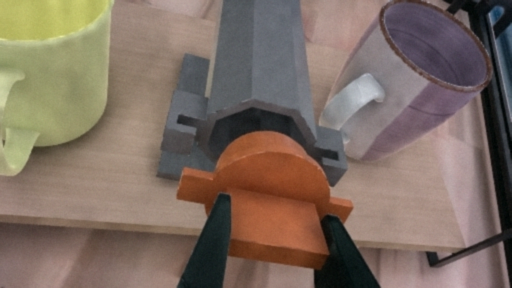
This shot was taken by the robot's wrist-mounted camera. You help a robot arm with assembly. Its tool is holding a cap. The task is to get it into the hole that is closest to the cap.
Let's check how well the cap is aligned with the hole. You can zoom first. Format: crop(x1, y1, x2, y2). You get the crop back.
crop(110, 38, 360, 288)
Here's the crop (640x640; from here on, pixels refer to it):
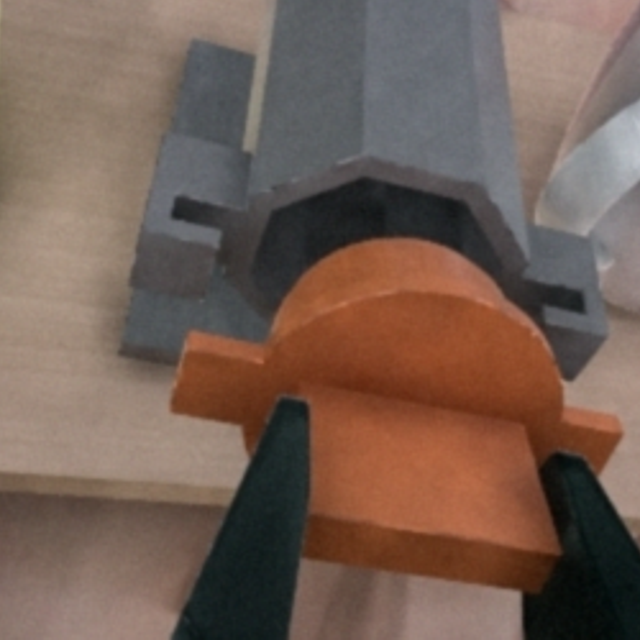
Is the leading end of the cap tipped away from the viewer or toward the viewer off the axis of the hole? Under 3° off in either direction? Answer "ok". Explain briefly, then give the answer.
Leading end at [389, 331]
30 mm back along its center line: [410, 463]
If it were straight, that would be at [389, 497]
The difference has a component of 28.0 px toward the viewer
At about 3.79 px/mm, that's 28.0 / 3.79 = 7.4 mm
Its back end leans asin(7.4 / 30) = 14° that way, so its leading end points away from the viewer
Answer: away
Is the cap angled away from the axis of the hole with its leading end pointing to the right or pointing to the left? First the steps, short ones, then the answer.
Leading end at [389, 331]
30 mm back along its center line: [410, 463]
If it were straight, that would be at [389, 497]
The difference has a component of 20.7 px to the right
At about 7.25 px/mm, that's 20.7 / 7.25 = 2.9 mm
Its back end leans asin(2.9 / 30) = 6° that way, so its leading end points to the left
Answer: left
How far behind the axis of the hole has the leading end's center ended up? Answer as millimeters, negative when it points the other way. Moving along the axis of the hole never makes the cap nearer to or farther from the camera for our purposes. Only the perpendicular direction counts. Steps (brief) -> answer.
Leading end at [389, 331], hole at [375, 271]
Gap along the axis ≈ 12.6 mm
Pushed straight in, it lands at [389, 273]
Its miss has a component of 1.8 px away from the viewer
Scale that way ≈ 4.0 px/mm
Offset = 1.8 / 4.0 = 0.4 mm
Answer: 0.4
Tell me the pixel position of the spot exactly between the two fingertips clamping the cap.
[419, 448]
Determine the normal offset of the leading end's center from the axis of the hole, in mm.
2.5 mm
